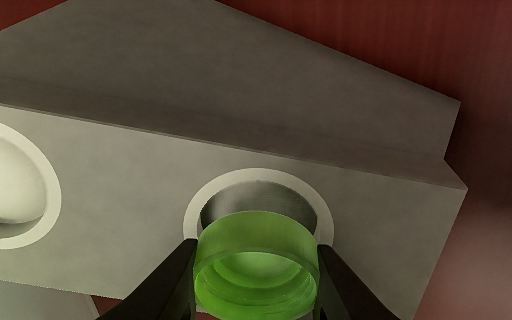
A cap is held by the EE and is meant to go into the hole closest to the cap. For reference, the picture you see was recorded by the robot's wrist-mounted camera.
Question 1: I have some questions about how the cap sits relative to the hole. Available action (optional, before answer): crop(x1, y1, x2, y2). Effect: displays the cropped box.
crop(190, 80, 430, 320)
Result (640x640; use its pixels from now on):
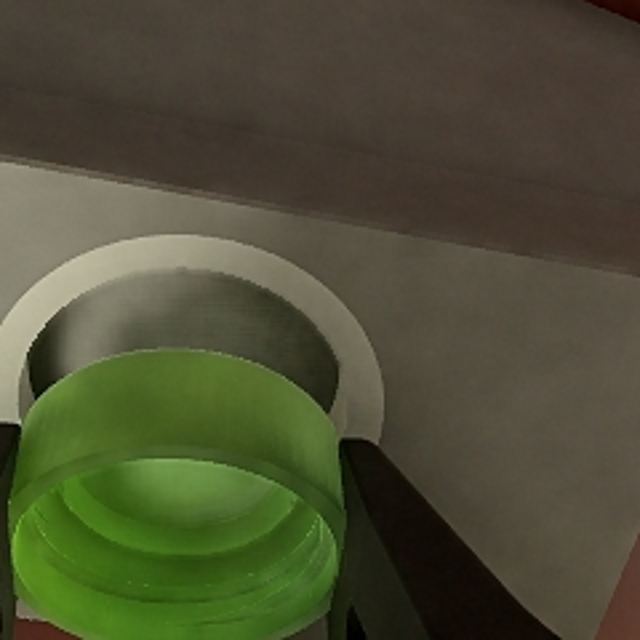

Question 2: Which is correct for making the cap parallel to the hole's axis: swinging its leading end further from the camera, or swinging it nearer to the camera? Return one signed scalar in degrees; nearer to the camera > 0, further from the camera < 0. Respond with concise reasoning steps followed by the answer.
If it were straight, the cap would be seen about 35° from end-on
It's seen about 49° from end-on
Its tail end leans 49 - 35 = 14° further from the camera, so its leading end points nearer to the camera
Final answer: -14

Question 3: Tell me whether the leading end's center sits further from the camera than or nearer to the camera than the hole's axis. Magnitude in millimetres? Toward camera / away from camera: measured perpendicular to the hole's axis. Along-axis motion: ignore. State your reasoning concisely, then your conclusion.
Leading end at (179, 450), hole at (182, 409)
Gap along the axis ≈ 4.4 mm
Pushed straight in, it lands at (180, 424)
Its miss has a component of 14.5 px further from the camera
Scale that way ≈ 8.63 px/mm
Offset = 14.5 / 8.63 = 1.7 mm
Final answer: Further, 1.7 mm

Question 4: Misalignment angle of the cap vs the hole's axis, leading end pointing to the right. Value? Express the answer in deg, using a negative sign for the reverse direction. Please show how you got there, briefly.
Leading end at (179, 450)
10 mm back along its center line: (177, 537)
If it were straight, that would be at (177, 516)
The difference has a component of 0.3 px to the left
At about 11.32 px/mm, that's 0.3 / 11.32 = 0.0 mm
Its tail end leans asin(0.0 / 10) = 0° that way
Final answer: 0

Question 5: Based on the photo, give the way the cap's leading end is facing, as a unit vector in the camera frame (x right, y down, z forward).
[0.02, -0.62, 0.78]

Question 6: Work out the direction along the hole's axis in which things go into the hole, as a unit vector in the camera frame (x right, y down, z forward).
[0.02, -0.41, 0.91]

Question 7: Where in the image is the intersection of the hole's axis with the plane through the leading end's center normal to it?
(181, 435)

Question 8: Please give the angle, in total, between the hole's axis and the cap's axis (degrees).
15 degrees
